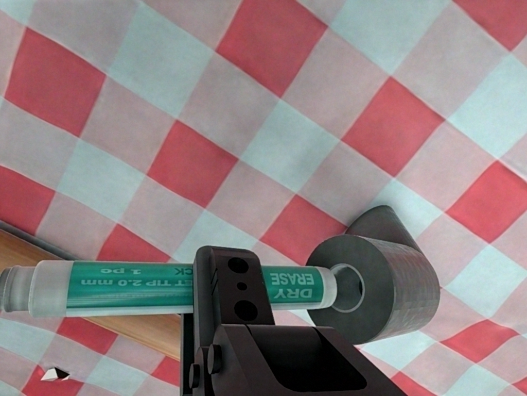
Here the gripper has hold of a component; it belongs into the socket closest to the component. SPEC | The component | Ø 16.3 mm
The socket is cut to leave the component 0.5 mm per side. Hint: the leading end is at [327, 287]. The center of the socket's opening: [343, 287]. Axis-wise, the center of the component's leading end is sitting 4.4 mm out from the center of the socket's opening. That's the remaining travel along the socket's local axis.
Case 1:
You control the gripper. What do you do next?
Tilt the component's tail end 22° towards the camera, pivoting on its leading end. Shift the component 4.6 mm towards the camera. Then guide it straight in.
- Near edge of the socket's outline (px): [362, 287]
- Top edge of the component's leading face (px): [326, 267]
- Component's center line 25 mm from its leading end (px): [270, 287]
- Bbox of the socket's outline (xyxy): [325, 265, 362, 310]
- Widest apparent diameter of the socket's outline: 45 px
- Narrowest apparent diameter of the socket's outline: 37 px
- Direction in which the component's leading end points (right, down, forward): [0.92, 0.10, 0.39]
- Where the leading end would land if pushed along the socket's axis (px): [333, 287]
